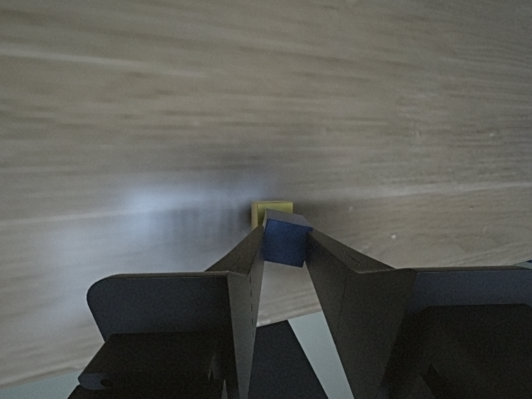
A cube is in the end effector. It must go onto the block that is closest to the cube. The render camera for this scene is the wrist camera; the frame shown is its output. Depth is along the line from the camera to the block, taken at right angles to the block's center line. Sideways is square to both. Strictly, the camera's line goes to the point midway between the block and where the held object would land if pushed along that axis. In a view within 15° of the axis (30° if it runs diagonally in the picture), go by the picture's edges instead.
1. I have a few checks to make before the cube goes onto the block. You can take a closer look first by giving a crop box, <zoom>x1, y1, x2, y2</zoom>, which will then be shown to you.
<zoom>230, 170, 330, 270</zoom>
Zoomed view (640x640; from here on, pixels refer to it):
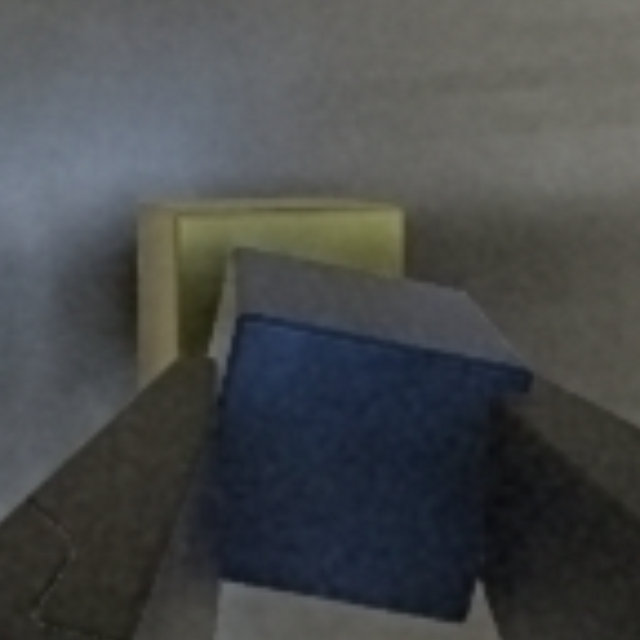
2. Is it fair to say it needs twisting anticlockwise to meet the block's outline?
Yes
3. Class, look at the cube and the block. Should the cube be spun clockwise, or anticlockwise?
anticlockwise
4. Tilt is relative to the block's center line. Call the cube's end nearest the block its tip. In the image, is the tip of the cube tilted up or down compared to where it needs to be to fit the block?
up
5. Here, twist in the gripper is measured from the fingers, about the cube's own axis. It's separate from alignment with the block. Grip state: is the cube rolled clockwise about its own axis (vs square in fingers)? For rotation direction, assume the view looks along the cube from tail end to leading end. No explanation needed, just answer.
yes
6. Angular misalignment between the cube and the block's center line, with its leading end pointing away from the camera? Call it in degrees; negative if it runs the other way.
7
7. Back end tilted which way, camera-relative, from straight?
Toward the camera.
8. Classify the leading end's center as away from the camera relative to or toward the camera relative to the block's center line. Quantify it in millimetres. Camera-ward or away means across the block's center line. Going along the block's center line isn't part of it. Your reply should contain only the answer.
2.8 mm away
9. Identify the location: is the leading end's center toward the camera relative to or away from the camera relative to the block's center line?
away
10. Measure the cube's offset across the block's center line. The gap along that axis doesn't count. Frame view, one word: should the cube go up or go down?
up
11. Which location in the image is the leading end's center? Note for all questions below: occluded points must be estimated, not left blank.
(325, 373)
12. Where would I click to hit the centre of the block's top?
(295, 327)
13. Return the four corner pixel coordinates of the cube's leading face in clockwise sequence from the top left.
(232, 242), (467, 290), (414, 497), (186, 454)
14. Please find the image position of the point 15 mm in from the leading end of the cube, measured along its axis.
(341, 426)
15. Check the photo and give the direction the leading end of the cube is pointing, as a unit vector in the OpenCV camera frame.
[-0.02, -0.18, 0.98]
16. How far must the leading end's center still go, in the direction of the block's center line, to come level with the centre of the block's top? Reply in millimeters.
7.7 mm
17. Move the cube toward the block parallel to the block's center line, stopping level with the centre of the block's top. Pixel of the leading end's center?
(303, 360)
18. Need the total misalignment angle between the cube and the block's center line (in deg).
15
